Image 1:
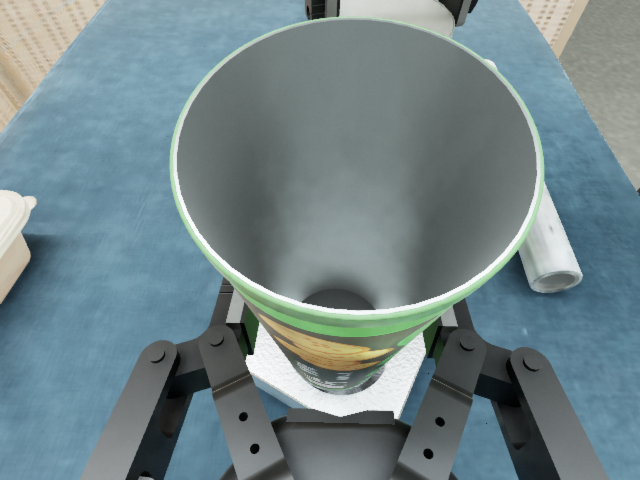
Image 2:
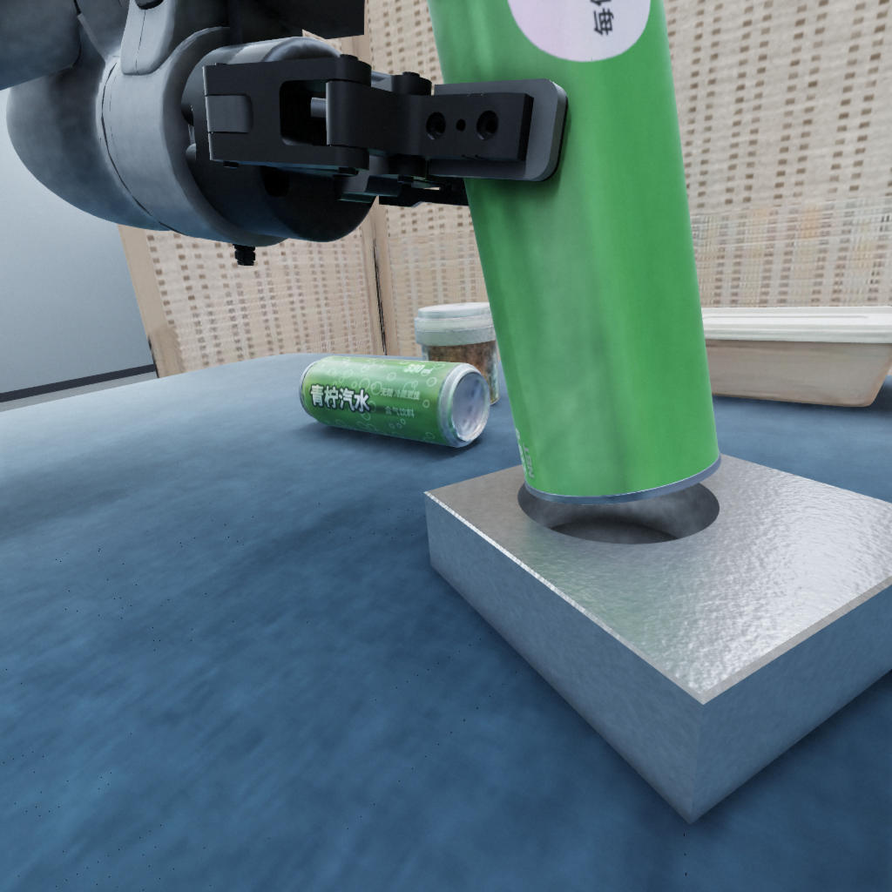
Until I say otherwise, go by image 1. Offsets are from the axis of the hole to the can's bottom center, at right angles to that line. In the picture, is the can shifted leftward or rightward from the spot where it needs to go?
It's shifted leftward.
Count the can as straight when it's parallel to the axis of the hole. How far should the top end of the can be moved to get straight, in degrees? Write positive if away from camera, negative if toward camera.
+11°
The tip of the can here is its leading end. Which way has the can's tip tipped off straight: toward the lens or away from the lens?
Away from the lens, by 11°.
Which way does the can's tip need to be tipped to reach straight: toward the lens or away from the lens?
Toward the lens, by 11°.
